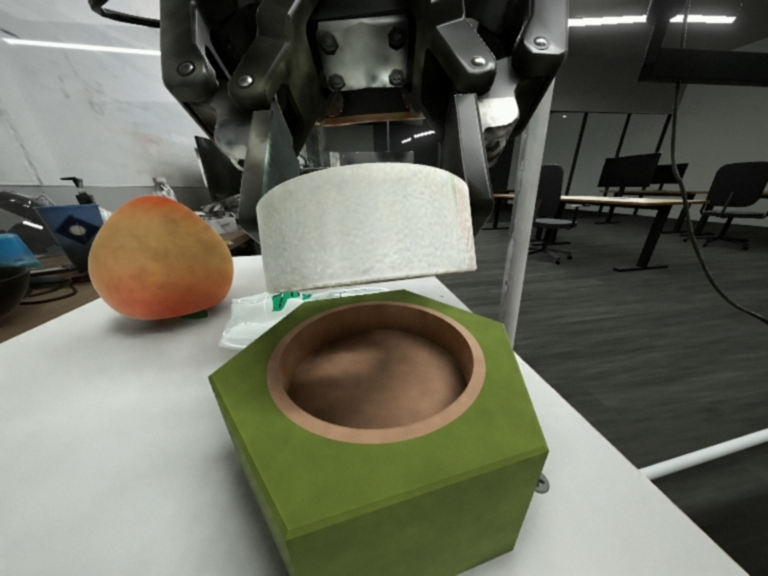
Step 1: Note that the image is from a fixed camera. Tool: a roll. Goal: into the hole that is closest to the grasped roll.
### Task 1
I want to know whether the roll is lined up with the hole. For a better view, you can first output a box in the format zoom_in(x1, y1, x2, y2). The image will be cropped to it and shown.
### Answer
zoom_in(160, 110, 600, 550)
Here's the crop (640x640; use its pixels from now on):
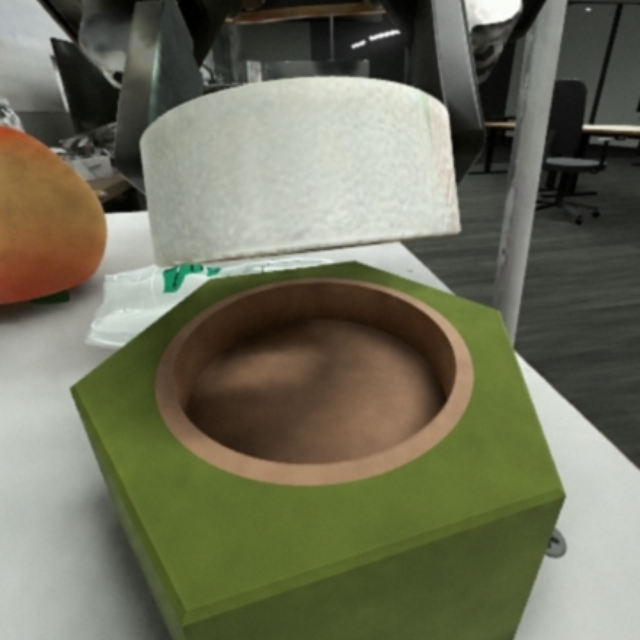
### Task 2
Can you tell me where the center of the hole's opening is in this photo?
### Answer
(315, 341)
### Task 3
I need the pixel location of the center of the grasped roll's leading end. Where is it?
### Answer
(310, 251)
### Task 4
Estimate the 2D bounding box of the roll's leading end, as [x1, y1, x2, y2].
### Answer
[155, 233, 459, 267]
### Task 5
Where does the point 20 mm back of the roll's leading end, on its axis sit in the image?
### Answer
(298, 147)
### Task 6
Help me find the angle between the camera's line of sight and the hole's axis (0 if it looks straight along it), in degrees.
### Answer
54°
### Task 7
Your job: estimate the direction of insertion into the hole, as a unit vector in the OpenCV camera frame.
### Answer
[0.02, 0.92, 0.39]
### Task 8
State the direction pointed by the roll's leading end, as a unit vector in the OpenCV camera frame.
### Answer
[0.11, 0.99, 0.02]
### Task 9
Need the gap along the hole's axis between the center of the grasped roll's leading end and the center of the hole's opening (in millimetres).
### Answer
20.9 mm
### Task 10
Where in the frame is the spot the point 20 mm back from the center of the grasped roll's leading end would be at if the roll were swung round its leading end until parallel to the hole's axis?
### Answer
(306, 142)
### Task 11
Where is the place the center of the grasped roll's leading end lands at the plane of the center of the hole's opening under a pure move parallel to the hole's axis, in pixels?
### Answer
(313, 341)
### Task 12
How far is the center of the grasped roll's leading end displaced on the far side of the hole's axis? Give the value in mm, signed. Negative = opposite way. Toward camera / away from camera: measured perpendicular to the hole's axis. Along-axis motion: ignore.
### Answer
0.3
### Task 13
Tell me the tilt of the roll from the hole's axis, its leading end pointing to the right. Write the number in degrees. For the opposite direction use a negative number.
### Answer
4
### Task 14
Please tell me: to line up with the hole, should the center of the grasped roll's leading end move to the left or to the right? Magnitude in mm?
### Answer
right, 0.4 mm
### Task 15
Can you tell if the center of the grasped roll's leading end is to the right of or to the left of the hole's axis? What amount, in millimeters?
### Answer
left, 0.4 mm
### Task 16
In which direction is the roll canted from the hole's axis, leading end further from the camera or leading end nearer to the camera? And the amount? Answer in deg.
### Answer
nearer, 22°
